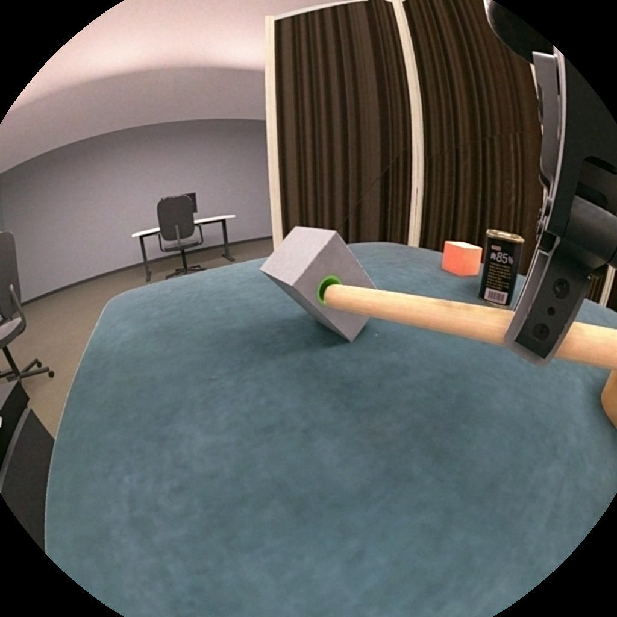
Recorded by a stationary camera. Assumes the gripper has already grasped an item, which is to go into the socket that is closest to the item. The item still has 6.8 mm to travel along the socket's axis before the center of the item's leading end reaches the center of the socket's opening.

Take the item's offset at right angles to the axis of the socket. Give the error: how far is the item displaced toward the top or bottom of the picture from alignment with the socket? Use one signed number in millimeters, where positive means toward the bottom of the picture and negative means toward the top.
+3 mm

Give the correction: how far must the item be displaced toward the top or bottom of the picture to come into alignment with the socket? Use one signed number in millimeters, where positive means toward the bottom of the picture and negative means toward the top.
-3 mm

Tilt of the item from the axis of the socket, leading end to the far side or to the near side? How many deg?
Near side, 1°

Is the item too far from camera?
No

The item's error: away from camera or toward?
Toward the camera.

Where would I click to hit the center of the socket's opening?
(330, 290)

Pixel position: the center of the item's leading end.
(330, 295)

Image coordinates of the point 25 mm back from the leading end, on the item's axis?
(358, 300)

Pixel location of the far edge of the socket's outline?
(338, 295)

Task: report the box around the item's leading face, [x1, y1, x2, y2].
[322, 285, 337, 305]

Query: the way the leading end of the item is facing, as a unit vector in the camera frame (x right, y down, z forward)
[-0.62, -0.15, 0.77]

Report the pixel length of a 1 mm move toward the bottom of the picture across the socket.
1.4

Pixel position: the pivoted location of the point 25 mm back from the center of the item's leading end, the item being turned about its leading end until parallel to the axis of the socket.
(355, 307)

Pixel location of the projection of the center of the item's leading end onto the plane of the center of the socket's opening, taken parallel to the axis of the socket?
(324, 292)

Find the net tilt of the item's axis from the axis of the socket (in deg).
11°
